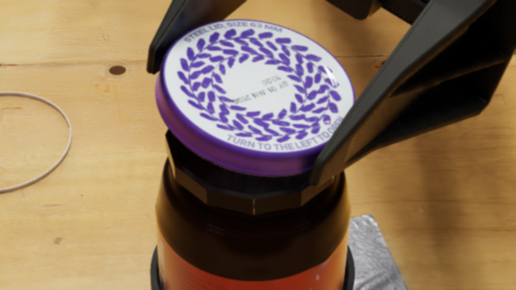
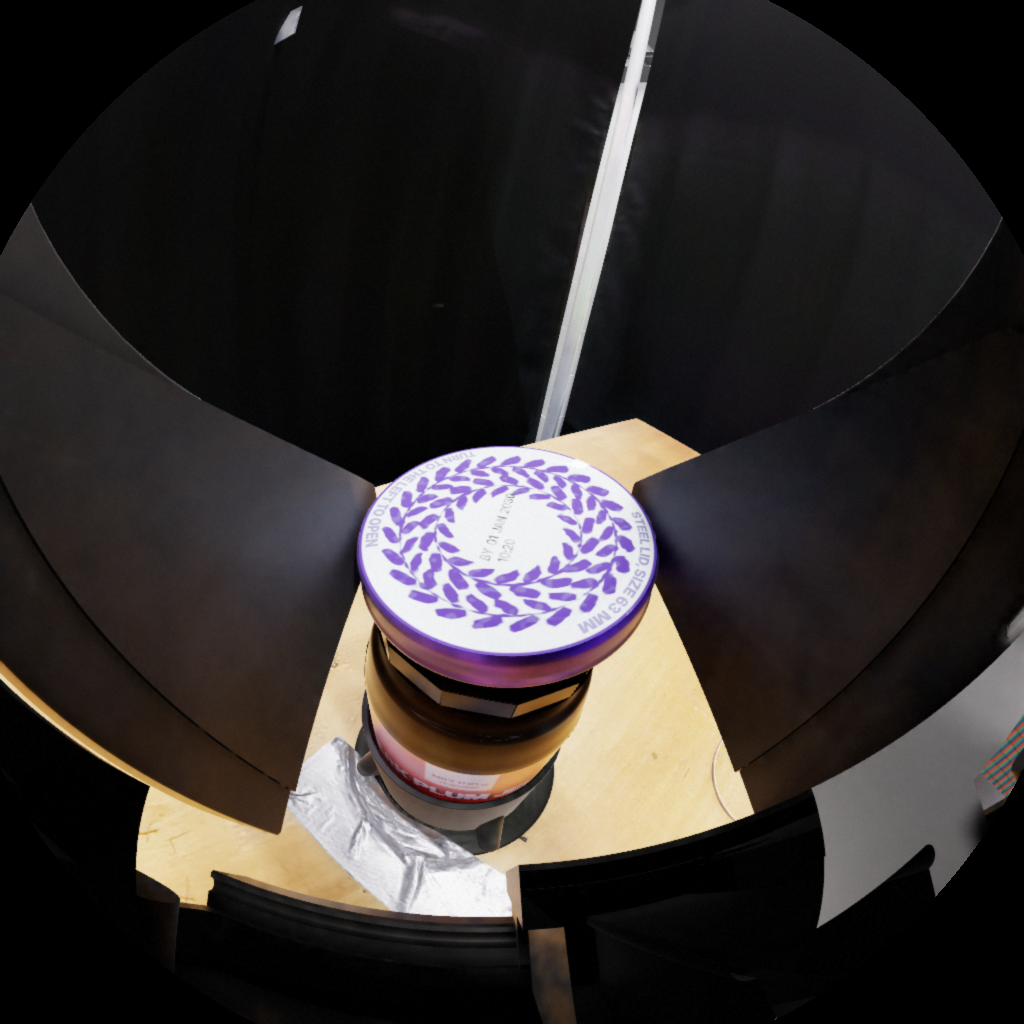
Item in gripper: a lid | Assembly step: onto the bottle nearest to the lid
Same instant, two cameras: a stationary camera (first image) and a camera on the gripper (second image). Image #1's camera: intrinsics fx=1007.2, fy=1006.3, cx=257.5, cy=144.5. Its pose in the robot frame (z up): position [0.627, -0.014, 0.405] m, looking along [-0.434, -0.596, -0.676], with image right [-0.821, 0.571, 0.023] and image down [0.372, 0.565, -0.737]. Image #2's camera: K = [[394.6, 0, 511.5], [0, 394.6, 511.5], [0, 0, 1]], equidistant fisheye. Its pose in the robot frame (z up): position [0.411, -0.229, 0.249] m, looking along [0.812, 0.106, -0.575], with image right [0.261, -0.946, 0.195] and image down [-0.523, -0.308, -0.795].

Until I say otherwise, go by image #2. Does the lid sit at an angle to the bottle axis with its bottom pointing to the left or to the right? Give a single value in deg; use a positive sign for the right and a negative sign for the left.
8.7
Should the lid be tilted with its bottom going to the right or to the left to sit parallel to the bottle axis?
left
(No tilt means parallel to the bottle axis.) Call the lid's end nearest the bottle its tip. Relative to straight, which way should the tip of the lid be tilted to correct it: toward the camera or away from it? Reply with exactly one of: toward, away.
toward
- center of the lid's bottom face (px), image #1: [255, 102]
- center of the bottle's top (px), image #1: [254, 136]
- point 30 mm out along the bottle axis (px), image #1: [256, 66]
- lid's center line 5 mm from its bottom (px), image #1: [258, 91]
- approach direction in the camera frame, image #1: [-0.02, 0.74, 0.68]
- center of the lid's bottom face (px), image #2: [507, 553]
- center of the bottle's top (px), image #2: [496, 596]
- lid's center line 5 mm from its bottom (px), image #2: [507, 537]
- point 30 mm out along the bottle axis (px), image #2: [520, 499]
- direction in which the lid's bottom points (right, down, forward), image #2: [-0.03, 0.77, 0.64]
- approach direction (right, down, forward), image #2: [-0.19, 0.79, 0.57]
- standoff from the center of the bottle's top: 14.9 mm
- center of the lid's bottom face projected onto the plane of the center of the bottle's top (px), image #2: [496, 596]
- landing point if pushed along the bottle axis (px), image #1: [254, 136]
